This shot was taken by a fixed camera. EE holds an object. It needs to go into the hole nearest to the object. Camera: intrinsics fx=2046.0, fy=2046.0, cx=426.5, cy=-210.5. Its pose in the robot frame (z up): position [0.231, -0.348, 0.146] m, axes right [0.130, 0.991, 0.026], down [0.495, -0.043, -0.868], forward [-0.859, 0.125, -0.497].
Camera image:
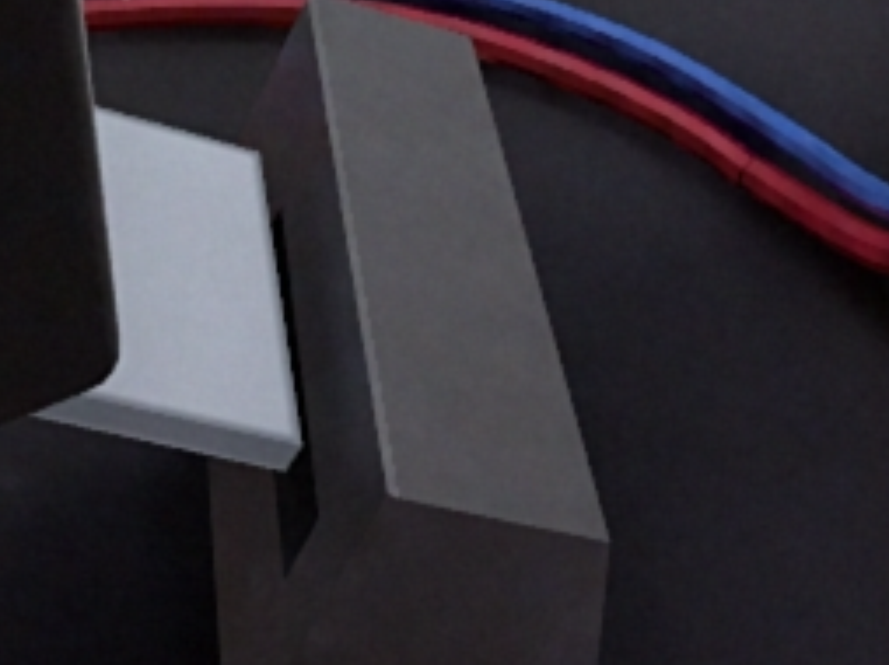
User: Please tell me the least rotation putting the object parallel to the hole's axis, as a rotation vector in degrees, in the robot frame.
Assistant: [4, -1, -3]
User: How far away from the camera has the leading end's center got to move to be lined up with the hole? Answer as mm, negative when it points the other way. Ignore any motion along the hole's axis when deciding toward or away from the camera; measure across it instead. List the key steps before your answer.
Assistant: Leading end at (271, 299), hole at (282, 377)
Gap along the axis ≈ 3.9 mm
Pushed straight in, it lands at (323, 312)
Its miss has a component of 25.2 px towards the camera
Scale that way ≈ 4.54 px/mm
Offset = 25.2 / 4.54 = 5.6 mm
Answer: 5.6
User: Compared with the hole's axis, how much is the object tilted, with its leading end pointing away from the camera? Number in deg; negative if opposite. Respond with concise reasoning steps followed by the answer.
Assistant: If it were straight, the object would be seen about 72° from end-on
It's seen about 68° from end-on
Its back end leans 72 - 68 = 4° towards the camera, so its leading end points away from the camera
Answer: 4
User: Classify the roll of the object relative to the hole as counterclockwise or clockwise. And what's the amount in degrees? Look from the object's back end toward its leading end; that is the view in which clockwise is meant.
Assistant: 3 degrees clockwise
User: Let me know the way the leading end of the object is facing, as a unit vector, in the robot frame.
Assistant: [-0.05, 0.89, -0.45]
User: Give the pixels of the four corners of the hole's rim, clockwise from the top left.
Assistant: (281, 205), (319, 517), (284, 580), (252, 262)
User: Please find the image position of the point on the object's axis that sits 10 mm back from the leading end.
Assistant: (137, 265)
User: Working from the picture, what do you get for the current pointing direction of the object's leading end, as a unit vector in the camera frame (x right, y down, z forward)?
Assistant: [0.87, 0.32, 0.38]
